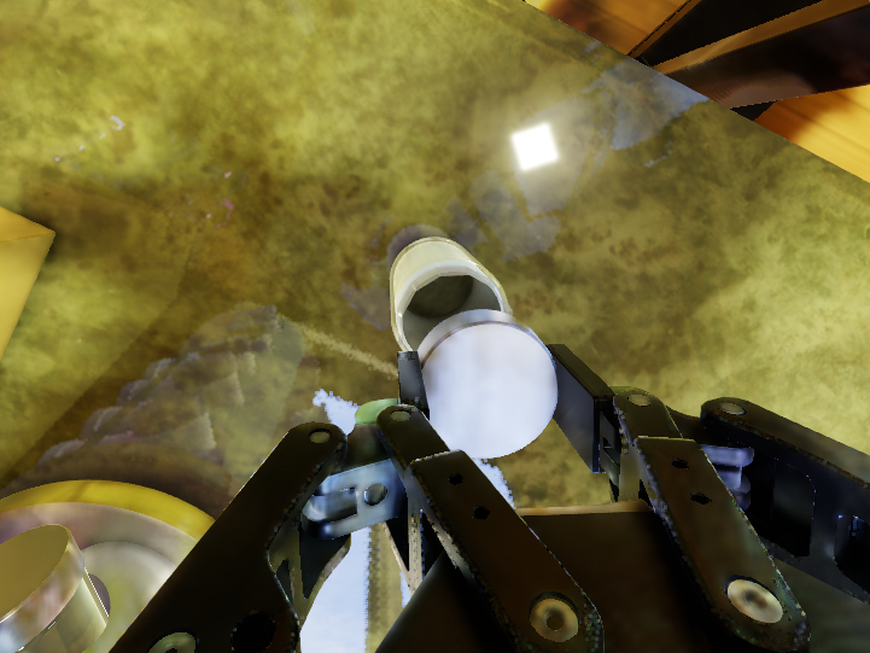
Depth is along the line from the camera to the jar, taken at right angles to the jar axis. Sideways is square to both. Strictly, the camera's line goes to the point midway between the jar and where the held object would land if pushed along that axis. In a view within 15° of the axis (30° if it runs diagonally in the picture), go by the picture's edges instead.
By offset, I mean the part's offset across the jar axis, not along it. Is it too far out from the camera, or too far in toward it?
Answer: Too far out from the camera, 17 mm.

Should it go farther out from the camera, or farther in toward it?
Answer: Farther in toward the camera, 17 mm.

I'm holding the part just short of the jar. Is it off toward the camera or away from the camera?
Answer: It's off away from the camera.
